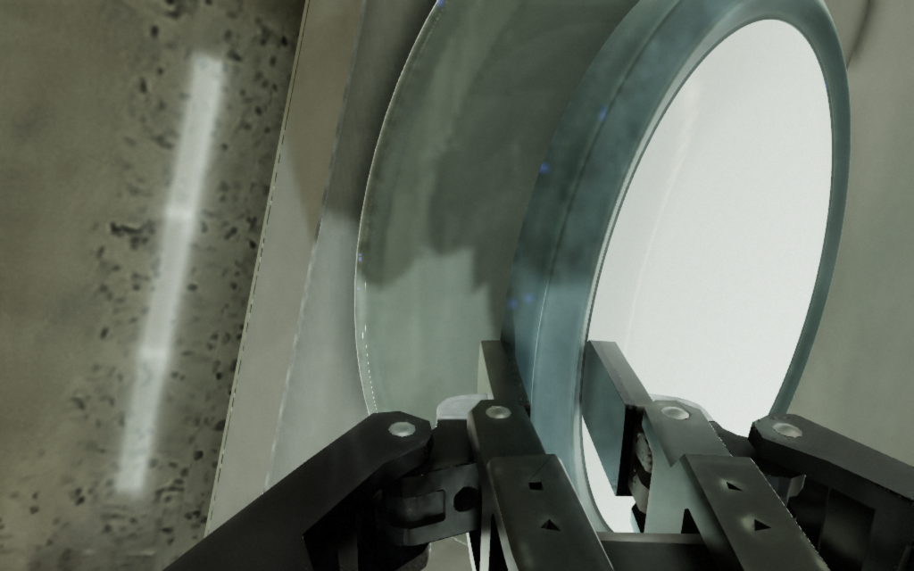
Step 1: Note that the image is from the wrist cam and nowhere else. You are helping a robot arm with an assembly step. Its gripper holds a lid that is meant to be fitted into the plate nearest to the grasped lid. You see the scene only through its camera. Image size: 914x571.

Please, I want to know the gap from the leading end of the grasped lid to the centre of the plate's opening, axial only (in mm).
20.2 mm
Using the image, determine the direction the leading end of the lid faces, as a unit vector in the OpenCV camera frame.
[-0.70, -0.23, 0.68]
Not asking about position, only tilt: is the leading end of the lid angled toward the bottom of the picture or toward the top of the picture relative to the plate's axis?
Down
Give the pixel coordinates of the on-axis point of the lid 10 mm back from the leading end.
(726, 281)
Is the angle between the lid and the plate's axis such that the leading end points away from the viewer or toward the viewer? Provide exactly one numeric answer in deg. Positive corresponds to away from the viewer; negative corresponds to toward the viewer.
-4.5
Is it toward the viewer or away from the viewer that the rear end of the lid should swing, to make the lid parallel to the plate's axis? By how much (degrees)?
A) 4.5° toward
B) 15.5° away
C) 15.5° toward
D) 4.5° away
A
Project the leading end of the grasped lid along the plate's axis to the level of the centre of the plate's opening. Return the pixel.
(653, 261)
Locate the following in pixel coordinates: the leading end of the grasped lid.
(700, 275)
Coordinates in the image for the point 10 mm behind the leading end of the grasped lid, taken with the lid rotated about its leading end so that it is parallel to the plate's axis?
(725, 283)
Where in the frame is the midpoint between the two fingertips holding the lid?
(543, 377)
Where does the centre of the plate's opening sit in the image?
(658, 237)
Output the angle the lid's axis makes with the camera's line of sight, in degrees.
66.8°
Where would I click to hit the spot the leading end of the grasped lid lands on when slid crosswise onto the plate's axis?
(705, 250)
